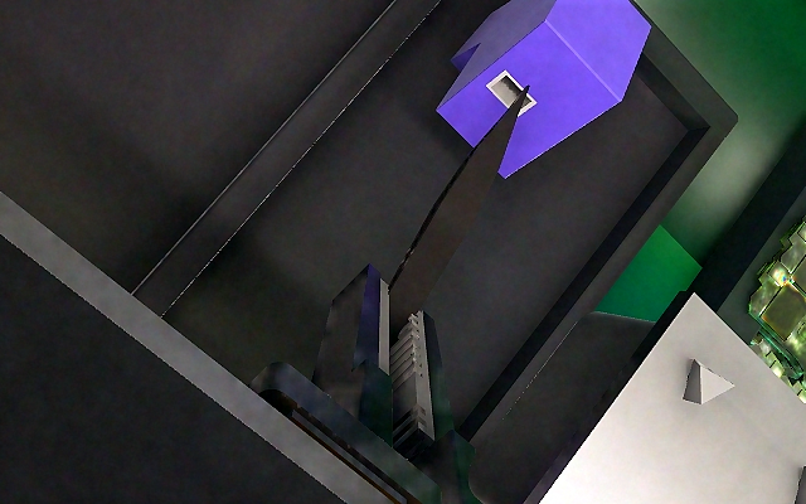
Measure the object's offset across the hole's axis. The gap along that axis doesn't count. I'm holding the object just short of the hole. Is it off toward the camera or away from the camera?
It's off toward the camera.
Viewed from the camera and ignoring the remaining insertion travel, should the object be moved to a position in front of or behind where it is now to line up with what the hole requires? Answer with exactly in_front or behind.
behind
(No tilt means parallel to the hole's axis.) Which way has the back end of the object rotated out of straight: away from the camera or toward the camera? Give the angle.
Away from the camera, 5°
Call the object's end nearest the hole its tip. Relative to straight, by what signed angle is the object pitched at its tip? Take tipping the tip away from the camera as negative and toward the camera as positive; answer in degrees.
+5°
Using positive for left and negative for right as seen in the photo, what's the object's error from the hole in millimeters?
-3 mm
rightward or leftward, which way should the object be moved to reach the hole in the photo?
leftward
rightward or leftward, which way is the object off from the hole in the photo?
rightward
